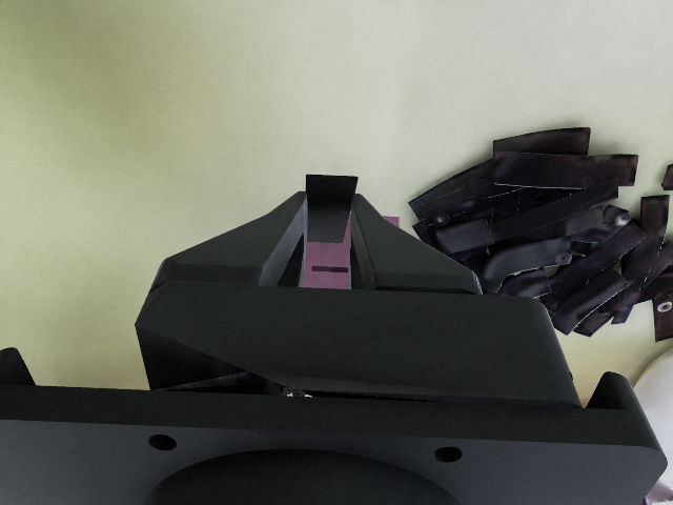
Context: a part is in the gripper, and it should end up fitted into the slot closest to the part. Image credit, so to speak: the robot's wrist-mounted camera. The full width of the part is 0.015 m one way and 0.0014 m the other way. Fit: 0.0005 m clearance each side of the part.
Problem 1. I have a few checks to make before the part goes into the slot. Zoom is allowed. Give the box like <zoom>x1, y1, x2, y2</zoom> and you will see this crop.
<zoom>240, 140, 430, 330</zoom>
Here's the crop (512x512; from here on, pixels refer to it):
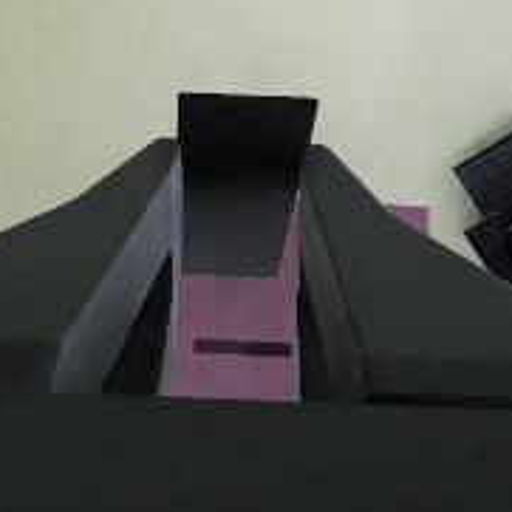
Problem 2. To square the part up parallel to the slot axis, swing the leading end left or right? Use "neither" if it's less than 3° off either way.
neither
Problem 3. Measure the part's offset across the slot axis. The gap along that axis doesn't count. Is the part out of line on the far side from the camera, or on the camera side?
On the camera side, 1.8 mm.
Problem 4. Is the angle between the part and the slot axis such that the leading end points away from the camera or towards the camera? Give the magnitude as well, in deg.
Away, 8°
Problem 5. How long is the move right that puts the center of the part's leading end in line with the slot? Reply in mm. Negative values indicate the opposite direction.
+3.5
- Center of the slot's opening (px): [242, 347]
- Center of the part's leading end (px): [226, 272]
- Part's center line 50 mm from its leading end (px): [244, 130]
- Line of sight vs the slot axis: 24°
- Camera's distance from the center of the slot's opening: 23.8 cm
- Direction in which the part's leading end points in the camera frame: [-0.06, 0.30, 0.95]
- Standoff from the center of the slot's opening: 30.2 mm
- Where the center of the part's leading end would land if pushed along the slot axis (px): [219, 356]
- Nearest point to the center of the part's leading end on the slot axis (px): [252, 264]
